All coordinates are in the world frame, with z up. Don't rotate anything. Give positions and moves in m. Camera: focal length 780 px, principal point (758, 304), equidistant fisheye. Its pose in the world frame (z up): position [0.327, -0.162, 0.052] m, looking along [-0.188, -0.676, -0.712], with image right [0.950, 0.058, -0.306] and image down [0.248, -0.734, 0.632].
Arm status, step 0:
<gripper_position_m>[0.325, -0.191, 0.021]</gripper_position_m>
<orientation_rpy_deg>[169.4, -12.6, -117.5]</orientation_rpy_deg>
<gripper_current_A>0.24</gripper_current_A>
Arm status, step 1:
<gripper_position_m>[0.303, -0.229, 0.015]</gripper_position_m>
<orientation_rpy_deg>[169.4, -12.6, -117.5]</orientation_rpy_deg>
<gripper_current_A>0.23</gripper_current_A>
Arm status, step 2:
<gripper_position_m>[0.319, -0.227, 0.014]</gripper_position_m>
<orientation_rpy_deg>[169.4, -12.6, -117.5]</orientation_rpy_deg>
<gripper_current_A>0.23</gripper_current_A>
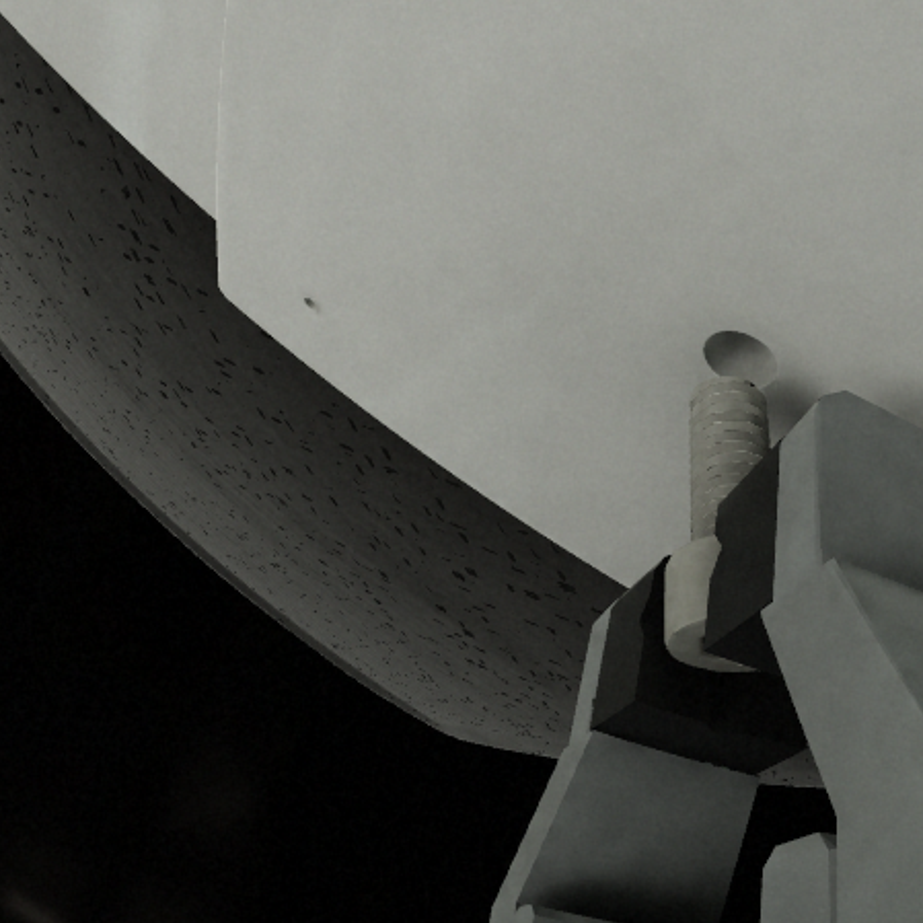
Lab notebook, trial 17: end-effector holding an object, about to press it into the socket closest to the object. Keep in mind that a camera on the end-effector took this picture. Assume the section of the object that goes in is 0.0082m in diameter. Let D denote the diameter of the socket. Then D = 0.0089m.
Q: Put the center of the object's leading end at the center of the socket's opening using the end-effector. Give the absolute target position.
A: [0.317, -0.230, 0.005]

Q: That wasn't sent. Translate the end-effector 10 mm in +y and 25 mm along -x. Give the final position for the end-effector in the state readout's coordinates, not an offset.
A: [0.294, -0.217, 0.014]

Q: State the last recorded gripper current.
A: 0.23 A

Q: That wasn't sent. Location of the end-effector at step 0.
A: [0.325, -0.191, 0.021]
